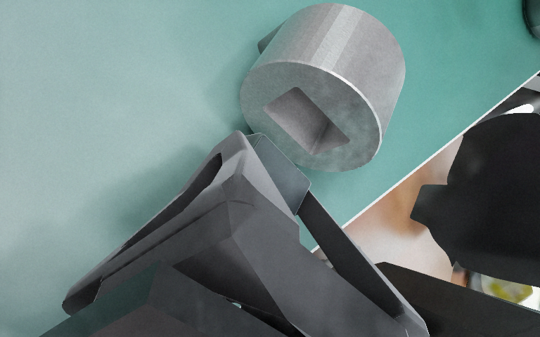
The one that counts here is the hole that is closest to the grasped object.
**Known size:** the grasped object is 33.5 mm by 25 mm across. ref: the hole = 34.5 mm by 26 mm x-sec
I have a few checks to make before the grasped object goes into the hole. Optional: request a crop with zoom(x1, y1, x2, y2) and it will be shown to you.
zoom(200, 20, 400, 220)
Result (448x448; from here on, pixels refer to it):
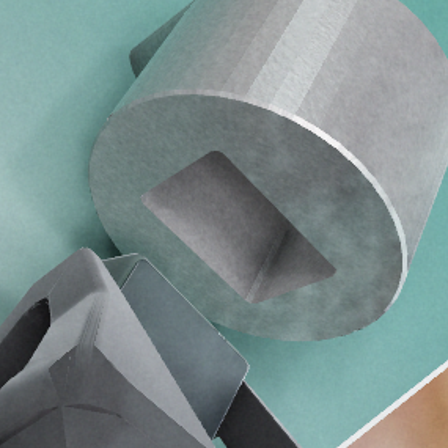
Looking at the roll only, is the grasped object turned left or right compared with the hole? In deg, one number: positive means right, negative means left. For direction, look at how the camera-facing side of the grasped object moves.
+8
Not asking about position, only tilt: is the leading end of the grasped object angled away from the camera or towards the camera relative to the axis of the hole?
Towards
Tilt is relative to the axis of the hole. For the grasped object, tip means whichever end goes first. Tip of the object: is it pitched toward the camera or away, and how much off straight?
Toward, 6°
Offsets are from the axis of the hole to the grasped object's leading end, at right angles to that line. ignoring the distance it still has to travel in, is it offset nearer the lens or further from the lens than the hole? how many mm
further from the lens, 7.5 mm
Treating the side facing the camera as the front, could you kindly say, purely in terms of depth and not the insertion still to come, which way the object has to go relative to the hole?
Toward the front
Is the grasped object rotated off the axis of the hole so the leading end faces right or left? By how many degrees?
Right, 1 deg
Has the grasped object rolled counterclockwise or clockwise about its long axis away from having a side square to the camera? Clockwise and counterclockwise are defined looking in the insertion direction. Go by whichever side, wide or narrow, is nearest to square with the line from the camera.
Clockwise
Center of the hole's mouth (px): x=235, y=234
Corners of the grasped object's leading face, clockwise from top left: x=65, y=264, x=141, y=247, x=255, y=363, x=173, y=365
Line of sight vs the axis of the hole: 51 deg
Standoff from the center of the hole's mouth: 19.8 mm
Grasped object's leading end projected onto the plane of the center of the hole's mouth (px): x=200, y=241
